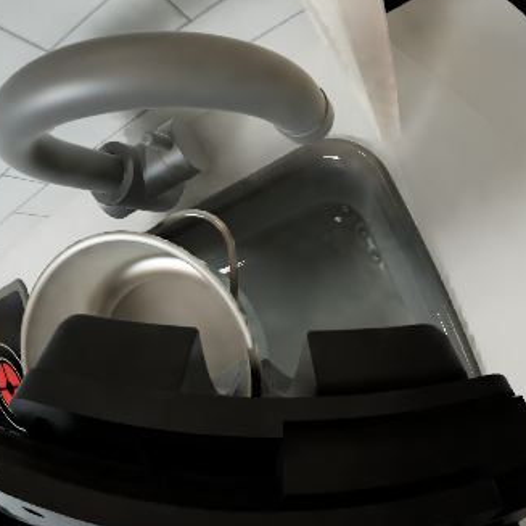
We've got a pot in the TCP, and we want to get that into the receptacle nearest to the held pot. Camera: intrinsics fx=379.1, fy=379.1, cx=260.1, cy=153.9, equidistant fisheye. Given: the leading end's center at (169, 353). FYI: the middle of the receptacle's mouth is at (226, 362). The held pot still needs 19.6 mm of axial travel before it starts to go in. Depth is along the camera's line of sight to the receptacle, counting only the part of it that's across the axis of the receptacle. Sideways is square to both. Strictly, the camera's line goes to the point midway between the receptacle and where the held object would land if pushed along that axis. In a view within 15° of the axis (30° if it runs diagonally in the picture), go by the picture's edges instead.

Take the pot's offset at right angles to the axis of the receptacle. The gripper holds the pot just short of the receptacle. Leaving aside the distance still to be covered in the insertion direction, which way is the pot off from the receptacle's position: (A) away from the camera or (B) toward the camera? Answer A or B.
A
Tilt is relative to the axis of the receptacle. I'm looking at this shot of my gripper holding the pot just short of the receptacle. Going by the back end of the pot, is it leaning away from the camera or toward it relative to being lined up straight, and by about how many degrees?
Toward the camera, 13.0°
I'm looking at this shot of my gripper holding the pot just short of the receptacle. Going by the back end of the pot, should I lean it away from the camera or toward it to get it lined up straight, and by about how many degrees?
Away from the camera, 13.0°
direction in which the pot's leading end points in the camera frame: [0.20, 0.33, 0.92]
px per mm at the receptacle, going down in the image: 1.7
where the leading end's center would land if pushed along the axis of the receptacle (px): (188, 344)
